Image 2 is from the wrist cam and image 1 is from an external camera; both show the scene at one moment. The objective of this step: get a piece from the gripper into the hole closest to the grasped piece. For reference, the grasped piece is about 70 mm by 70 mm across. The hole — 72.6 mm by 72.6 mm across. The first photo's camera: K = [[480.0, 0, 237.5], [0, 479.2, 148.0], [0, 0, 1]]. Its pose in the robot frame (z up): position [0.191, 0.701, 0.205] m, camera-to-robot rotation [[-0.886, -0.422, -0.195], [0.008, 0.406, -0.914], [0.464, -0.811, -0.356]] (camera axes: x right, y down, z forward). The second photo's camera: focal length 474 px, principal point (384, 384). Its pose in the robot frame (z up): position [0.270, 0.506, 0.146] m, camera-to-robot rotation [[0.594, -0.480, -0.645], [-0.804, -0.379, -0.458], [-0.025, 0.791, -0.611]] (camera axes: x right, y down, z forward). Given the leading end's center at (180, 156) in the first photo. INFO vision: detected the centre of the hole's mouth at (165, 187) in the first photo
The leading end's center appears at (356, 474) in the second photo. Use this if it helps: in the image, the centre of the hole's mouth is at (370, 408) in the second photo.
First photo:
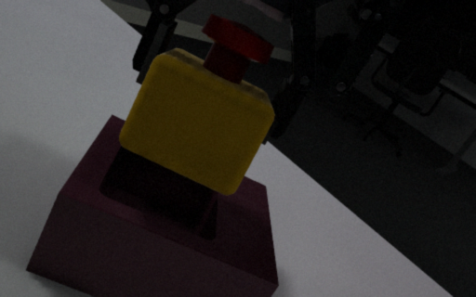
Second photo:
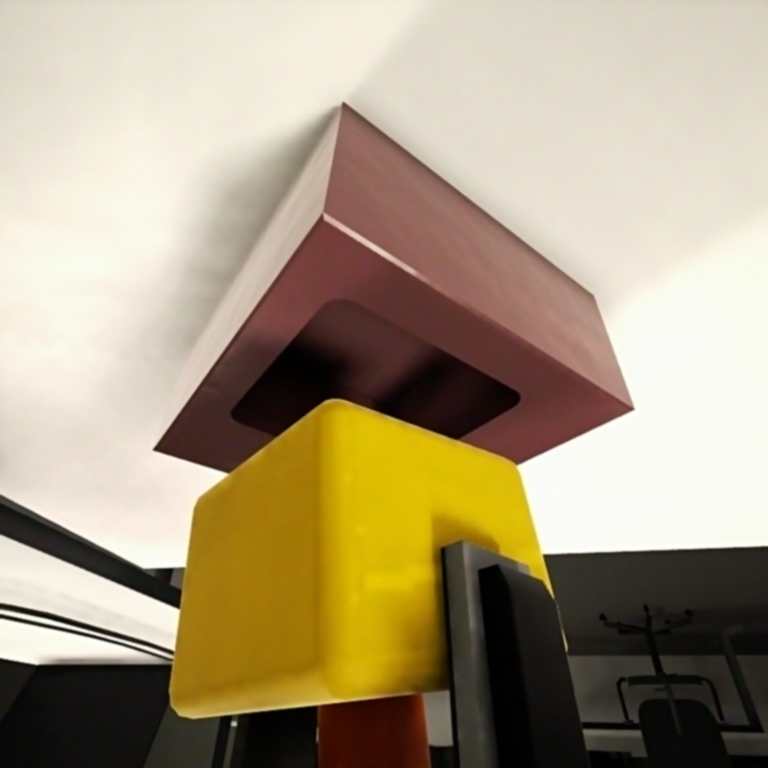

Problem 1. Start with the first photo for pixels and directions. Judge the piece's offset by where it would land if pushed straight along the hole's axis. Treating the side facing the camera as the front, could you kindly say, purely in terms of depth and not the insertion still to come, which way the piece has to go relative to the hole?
Toward the back
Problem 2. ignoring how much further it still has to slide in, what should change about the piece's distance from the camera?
make it farther
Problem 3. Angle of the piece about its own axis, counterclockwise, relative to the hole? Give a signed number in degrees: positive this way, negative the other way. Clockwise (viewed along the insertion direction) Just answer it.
-4.6
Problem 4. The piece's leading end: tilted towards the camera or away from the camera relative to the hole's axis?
Towards
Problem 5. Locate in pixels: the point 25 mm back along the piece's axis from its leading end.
(198, 120)
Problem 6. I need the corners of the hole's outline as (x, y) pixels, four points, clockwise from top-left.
(123, 140), (218, 183), (215, 243), (96, 192)
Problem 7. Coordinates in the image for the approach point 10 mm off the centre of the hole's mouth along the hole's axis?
(172, 174)
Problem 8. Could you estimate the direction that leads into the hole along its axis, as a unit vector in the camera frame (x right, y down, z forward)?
[-0.46, 0.81, 0.36]
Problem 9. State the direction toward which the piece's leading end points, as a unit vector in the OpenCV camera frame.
[-0.45, 0.86, 0.23]
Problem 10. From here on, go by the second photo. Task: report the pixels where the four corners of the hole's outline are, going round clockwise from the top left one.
(334, 290), (529, 398), (391, 478), (224, 417)
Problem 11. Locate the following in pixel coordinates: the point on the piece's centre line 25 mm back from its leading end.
(361, 563)
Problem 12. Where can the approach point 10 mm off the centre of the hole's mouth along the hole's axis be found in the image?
(369, 434)
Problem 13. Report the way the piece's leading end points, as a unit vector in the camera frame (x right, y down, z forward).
[-0.09, -0.83, 0.55]
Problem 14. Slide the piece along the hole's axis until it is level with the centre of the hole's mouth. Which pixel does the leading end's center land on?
(360, 402)
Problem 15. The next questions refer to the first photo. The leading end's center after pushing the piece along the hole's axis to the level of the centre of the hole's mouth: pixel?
(163, 190)
